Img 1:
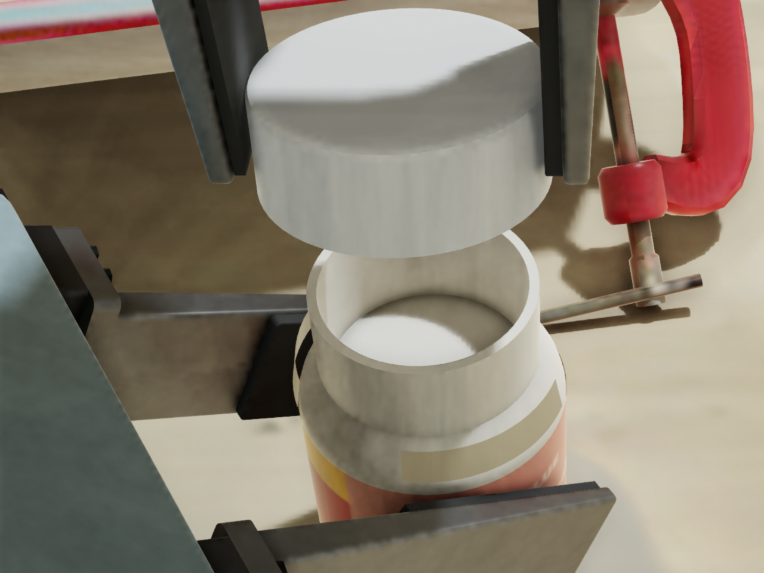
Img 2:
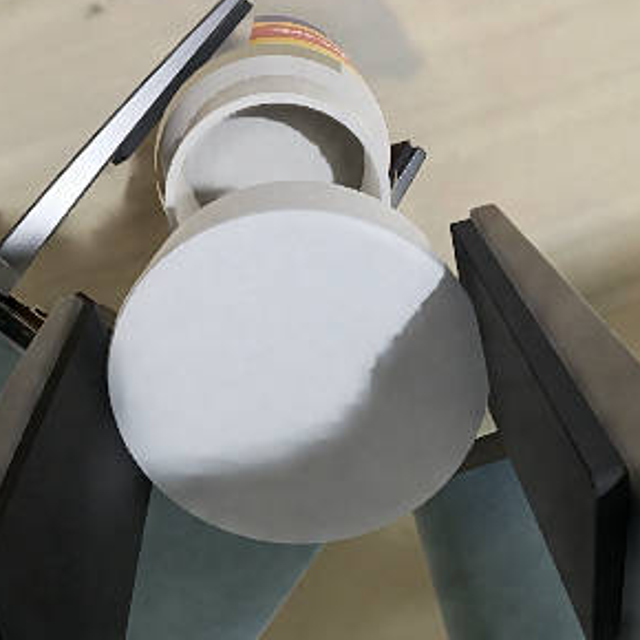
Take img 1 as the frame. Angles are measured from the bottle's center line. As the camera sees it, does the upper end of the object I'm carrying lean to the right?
Yes
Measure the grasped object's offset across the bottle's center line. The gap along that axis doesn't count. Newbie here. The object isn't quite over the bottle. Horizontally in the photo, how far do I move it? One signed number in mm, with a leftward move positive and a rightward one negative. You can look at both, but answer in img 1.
-1.1 mm
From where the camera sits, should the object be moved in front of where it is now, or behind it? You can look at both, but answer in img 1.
behind
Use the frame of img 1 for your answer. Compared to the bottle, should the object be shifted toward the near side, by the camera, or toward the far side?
Toward the far side, 8.8 mm.
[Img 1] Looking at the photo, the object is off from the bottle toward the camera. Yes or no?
Yes
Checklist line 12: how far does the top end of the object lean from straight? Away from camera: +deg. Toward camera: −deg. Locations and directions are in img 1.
10°
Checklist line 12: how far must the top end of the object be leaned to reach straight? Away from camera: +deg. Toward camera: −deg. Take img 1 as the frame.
-10°
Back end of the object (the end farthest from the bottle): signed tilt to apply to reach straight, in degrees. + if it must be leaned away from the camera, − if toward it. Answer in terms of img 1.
-10°
